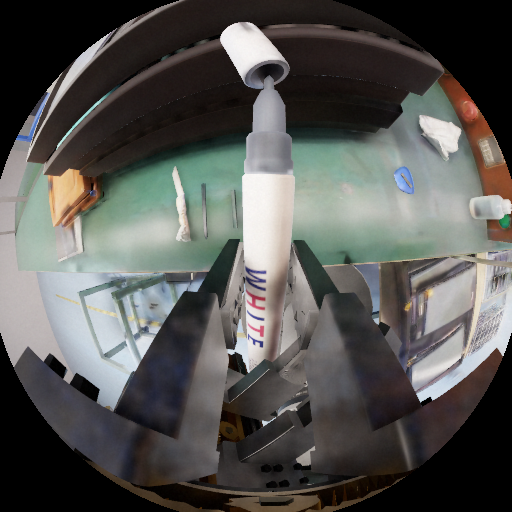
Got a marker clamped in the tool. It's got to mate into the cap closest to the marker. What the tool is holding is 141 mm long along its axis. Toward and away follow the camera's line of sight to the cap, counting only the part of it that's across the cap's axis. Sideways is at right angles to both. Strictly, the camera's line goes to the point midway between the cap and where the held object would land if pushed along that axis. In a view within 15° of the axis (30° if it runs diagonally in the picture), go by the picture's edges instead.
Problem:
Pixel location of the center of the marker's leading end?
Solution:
(269,75)
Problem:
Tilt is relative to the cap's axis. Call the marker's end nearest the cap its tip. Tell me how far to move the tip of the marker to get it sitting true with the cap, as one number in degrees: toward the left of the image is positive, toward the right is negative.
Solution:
24°
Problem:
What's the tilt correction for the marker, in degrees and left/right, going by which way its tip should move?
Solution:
24° left
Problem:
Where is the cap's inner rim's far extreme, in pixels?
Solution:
(272,83)
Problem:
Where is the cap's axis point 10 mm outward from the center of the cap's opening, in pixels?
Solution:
(280,96)
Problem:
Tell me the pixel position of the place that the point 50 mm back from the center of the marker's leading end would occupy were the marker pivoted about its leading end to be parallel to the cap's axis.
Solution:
(333,220)
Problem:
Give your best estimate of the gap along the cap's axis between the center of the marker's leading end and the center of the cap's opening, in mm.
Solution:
0 mm
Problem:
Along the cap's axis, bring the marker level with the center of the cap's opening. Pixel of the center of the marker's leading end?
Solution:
(268,75)
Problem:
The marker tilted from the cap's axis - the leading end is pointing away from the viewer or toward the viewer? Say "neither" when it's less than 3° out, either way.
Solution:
toward
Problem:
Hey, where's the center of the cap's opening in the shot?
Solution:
(267,75)
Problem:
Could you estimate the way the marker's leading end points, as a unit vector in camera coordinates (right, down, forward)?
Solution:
[0.00, -0.89, -0.45]
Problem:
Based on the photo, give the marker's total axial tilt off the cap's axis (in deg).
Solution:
25°
